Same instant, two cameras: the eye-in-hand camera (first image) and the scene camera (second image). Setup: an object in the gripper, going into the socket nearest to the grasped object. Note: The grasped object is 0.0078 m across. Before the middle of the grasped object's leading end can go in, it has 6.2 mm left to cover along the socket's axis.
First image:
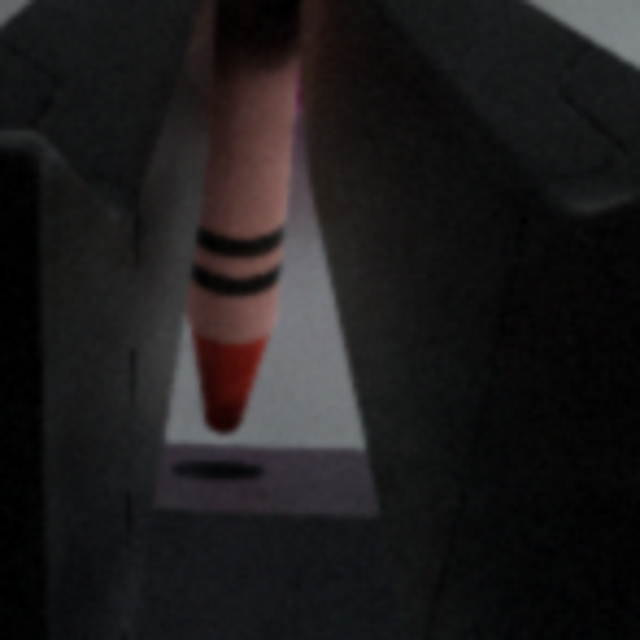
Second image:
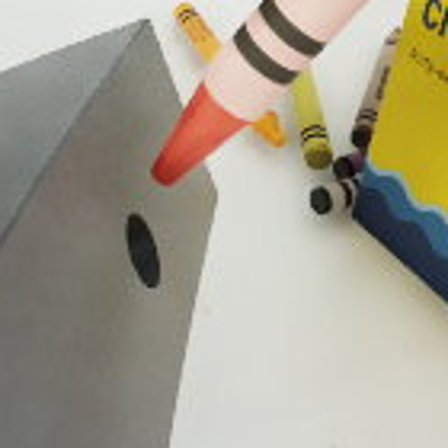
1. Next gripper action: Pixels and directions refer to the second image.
Tilt the object's tail end 27.4° toward the bottom of the picture and 18.8° further from the camera, pivoting on its leading end. Shift the object 7 mm toward the bottom of the picture and 4 mm further from the camera. Then slide it straight in.
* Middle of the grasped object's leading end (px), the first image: [222, 425]
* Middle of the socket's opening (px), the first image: [217, 470]
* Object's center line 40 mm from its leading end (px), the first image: [249, 48]
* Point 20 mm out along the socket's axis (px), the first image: [226, 272]
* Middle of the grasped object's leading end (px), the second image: [161, 178]
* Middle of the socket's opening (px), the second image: [143, 250]
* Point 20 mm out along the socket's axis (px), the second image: [302, 204]
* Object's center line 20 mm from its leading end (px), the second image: [273, 47]
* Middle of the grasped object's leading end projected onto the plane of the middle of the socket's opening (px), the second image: [112, 193]
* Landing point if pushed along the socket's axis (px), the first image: [219, 488]

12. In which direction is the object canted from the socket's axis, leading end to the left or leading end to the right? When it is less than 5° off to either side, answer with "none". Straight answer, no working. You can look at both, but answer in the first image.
none
